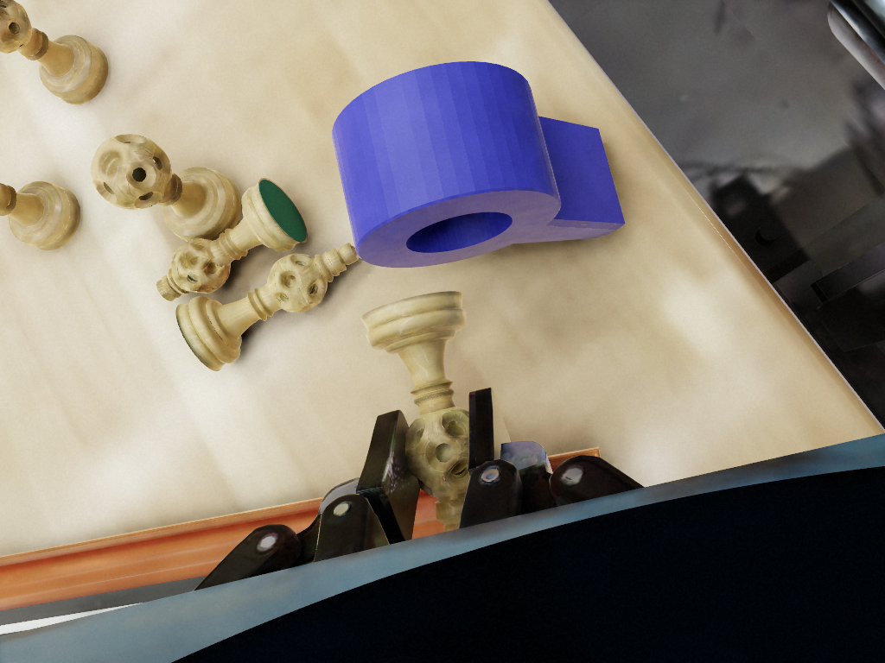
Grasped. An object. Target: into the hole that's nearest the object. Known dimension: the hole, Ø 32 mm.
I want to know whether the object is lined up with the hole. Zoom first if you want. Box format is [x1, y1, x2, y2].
[110, 120, 590, 600]
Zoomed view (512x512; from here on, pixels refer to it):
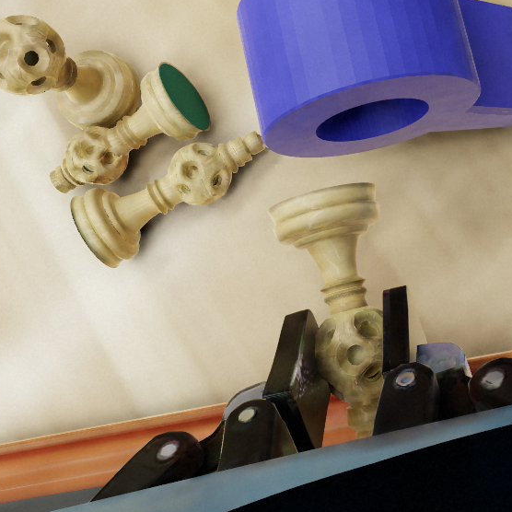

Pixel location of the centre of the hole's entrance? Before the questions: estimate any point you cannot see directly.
[372, 121]

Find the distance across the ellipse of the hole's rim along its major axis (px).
116 px

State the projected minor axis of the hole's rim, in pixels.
34 px

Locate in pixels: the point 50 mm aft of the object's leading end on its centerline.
[365, 375]

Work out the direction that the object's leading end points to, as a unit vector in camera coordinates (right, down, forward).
[-0.24, -0.96, 0.13]

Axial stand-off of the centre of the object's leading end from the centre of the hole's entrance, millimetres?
17.1 mm

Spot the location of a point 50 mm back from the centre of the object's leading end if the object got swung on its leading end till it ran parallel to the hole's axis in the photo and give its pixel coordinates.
[361, 376]

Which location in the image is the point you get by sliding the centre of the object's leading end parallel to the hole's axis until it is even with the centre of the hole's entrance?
[309, 142]

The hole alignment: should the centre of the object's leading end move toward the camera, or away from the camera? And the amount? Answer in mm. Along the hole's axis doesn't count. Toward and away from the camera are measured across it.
toward, 5.8 mm

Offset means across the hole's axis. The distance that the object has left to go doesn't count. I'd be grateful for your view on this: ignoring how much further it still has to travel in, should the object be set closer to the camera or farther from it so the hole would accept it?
closer

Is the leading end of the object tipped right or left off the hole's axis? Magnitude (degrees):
left, 1°

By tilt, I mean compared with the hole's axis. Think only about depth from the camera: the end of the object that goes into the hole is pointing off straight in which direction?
Toward the camera

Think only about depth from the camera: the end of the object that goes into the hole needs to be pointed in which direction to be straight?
Away from the camera
